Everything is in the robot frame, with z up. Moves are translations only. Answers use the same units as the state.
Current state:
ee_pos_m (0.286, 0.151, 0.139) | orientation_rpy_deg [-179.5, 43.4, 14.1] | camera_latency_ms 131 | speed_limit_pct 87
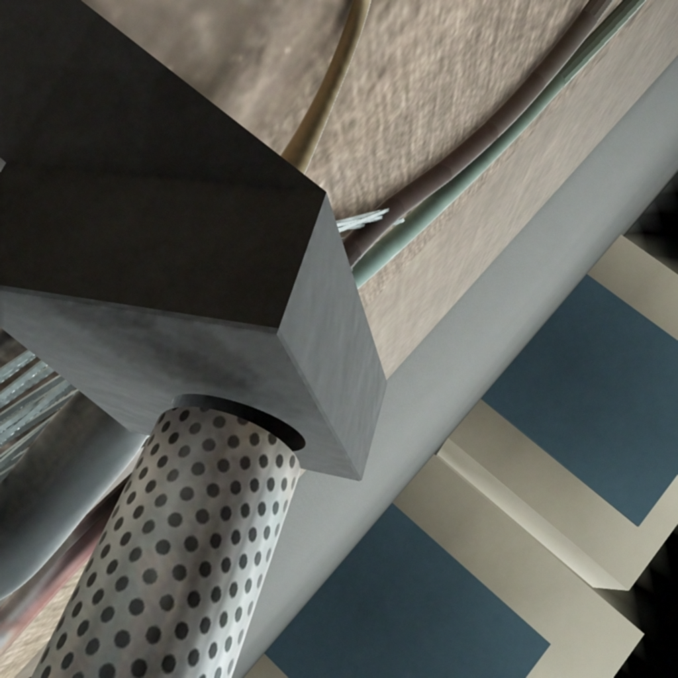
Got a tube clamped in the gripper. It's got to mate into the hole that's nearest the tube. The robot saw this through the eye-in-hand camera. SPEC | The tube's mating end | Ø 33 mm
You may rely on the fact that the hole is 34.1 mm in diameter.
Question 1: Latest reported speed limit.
87%

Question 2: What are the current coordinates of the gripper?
(0.286, 0.151, 0.139)
